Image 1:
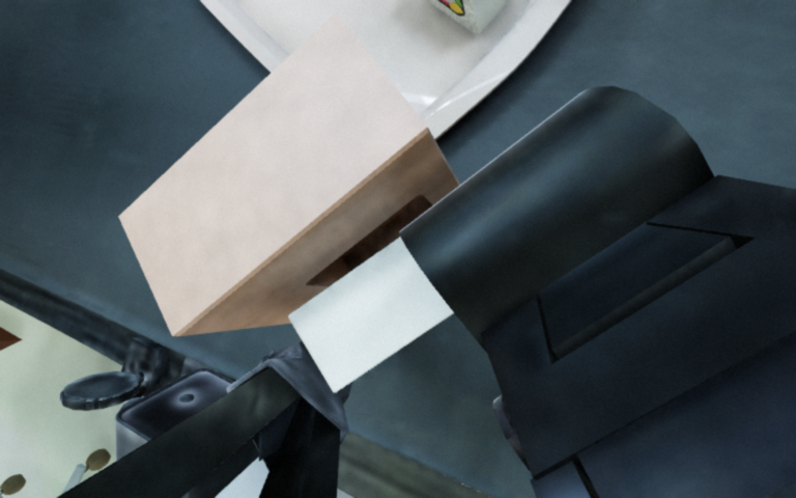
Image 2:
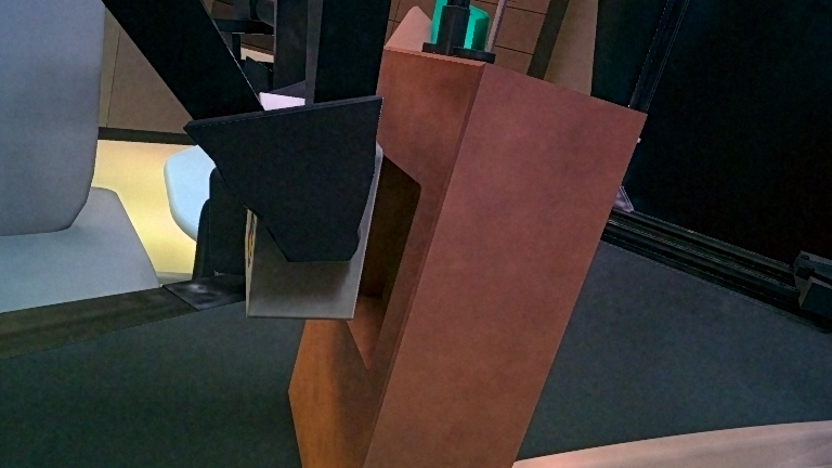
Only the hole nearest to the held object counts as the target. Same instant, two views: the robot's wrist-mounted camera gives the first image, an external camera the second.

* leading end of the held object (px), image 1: x=366, y=273
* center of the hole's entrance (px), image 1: x=385, y=249
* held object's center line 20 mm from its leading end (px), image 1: x=406, y=333
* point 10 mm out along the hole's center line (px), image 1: x=404, y=277
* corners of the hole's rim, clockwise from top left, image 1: x=303, y=285, x=420, y=193, x=449, y=221, x=362, y=288
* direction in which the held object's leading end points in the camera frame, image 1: [-0.55, -0.82, 0.16]
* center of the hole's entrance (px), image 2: x=370, y=247
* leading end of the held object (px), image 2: x=353, y=206
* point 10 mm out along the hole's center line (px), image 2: x=325, y=240
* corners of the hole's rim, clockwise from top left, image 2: x=371, y=144, x=422, y=186, x=368, y=372, x=333, y=290
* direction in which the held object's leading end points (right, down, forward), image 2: [0.94, 0.07, 0.32]
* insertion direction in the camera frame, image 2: [0.91, 0.17, 0.38]
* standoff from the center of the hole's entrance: 4 mm
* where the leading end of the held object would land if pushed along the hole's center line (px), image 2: x=370, y=209
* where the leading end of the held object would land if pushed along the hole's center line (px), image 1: x=359, y=261
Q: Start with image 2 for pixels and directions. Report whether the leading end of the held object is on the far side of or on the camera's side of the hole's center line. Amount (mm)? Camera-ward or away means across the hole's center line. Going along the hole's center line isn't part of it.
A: far side, 5 mm
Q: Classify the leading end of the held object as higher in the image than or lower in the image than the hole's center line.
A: higher
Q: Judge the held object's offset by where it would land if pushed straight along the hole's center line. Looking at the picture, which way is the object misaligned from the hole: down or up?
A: Up
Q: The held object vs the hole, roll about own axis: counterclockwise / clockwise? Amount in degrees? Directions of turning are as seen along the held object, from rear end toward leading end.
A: clockwise, 6°
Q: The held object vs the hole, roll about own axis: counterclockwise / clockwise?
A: clockwise
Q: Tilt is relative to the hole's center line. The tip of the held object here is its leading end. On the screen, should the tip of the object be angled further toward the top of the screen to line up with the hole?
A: No
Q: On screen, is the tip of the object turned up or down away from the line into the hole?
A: up
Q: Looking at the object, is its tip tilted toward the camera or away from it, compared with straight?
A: toward
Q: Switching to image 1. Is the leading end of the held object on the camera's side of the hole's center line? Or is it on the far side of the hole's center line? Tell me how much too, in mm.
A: camera's side, 5 mm
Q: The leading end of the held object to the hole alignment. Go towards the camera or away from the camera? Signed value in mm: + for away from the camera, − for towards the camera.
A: 5
